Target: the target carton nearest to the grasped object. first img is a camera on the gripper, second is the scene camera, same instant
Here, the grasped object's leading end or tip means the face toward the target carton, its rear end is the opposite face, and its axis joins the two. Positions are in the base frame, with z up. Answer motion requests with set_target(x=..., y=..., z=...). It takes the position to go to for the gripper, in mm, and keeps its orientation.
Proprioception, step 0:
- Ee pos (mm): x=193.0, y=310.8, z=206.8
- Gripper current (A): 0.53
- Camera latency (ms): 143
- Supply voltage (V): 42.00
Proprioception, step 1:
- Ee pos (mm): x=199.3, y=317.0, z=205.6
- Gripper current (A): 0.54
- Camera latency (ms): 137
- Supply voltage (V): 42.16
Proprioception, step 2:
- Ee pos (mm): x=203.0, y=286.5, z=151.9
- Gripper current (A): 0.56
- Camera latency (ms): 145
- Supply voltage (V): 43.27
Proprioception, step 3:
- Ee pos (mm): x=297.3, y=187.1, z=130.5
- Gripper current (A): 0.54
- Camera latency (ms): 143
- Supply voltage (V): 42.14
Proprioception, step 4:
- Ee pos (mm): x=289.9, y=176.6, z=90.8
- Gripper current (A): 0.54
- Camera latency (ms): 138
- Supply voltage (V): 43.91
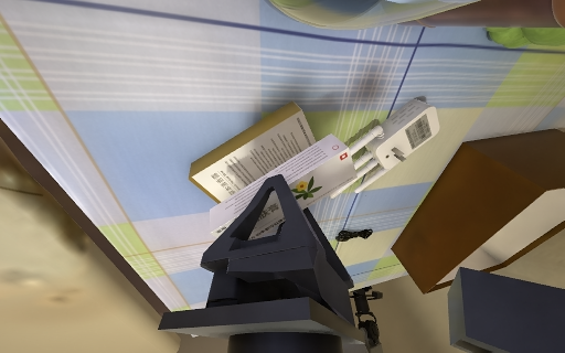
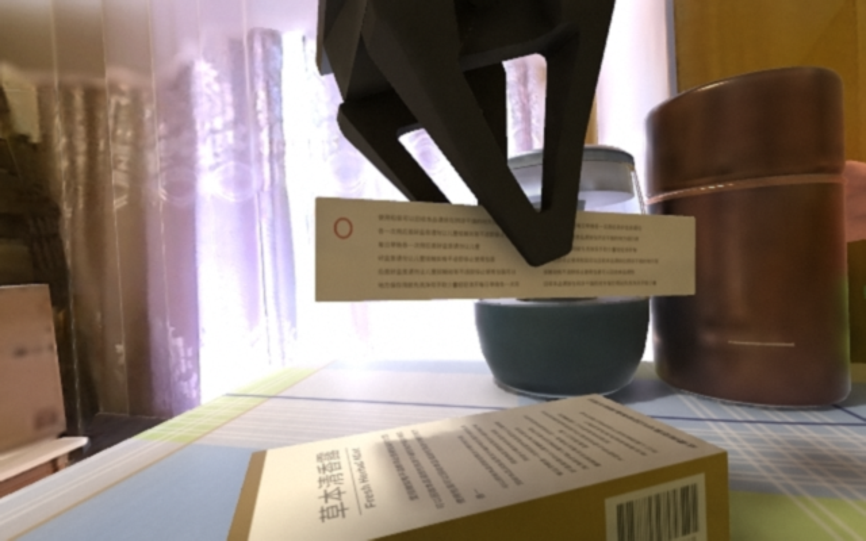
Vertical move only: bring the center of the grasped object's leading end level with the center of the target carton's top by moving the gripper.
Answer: set_target(x=289.9, y=176.6, z=41.0)
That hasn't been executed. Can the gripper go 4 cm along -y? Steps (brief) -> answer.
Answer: Now at x=289.9, y=176.6, z=90.8
Move by x=0.0, y=-40.0, z=0.0
x: 289.9 + 0.0 = 289.9
y: 176.6 - 40.0 = 136.6
z: 90.8 + 0.0 = 90.8
Final answer: set_target(x=289.9, y=136.6, z=90.8)
